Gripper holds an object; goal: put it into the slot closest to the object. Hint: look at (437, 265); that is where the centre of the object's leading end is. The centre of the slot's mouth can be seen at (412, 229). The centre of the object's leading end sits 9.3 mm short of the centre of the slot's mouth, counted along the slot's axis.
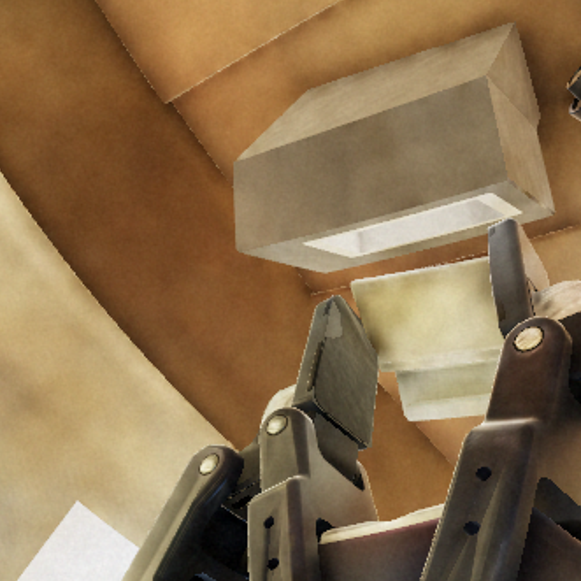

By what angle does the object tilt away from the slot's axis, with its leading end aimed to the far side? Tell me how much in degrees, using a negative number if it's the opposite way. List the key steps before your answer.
If it were straight, the object would be seen about 78° from end-on
It's seen about 91° from end-on
Its tail end leans 91 - 78 = 13° to the far side, so its leading end points to the near side
Answer: -13

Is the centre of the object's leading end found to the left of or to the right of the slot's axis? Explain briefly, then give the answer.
Leading end at (437, 265), slot at (412, 229)
Gap along the axis ≈ 9.3 mm
Pushed straight in, it lands at (432, 231)
Its miss has a component of 19.2 px right
Scale that way ≈ 3.84 px/mm
Offset = 19.2 / 3.84 = 5.0 mm
Answer: right

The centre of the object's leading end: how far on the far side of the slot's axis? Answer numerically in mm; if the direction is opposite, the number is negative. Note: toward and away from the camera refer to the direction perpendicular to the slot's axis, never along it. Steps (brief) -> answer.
Leading end at (437, 265), slot at (412, 229)
Gap along the axis ≈ 9.3 mm
Pushed straight in, it lands at (432, 231)
Its miss has a component of 4.6 px to the far side
Scale that way ≈ 0.97 px/mm
Offset = 4.6 / 0.97 = 4.7 mm
Answer: +4.7

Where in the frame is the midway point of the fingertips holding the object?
(430, 283)

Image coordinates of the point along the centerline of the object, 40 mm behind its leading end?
(467, 410)

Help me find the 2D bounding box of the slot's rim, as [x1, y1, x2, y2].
[318, 199, 505, 253]

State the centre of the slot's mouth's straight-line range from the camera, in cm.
16.6 cm

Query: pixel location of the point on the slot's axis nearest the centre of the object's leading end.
(417, 264)
